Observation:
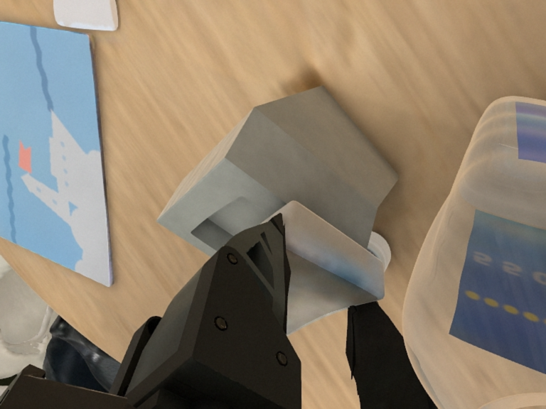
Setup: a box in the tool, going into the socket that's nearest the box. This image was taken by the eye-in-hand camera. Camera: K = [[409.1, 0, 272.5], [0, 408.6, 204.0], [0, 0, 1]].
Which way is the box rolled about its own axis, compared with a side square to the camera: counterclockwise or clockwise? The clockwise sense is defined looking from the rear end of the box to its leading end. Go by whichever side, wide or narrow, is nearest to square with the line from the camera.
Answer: clockwise

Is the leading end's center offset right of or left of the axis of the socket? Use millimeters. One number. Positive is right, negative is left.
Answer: 22.8

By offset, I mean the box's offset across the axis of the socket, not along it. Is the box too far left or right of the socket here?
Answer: right

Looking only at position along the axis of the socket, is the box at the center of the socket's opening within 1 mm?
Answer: no

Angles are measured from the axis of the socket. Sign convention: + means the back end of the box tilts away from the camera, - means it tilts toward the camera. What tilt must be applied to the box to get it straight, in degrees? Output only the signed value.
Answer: +11
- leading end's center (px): (294, 260)
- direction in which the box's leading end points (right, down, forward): [0.21, -0.67, 0.71]

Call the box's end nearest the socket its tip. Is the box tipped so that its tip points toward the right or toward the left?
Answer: Its tip points toward the left.
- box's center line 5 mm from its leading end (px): (292, 268)
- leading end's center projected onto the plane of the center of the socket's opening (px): (304, 233)
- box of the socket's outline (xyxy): [187, 192, 326, 278]

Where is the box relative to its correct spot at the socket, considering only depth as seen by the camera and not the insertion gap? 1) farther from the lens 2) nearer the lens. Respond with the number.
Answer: 2

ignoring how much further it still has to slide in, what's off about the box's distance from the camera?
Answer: it's too close
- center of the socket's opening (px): (251, 242)
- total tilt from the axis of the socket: 12°
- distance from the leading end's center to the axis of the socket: 36.8 mm
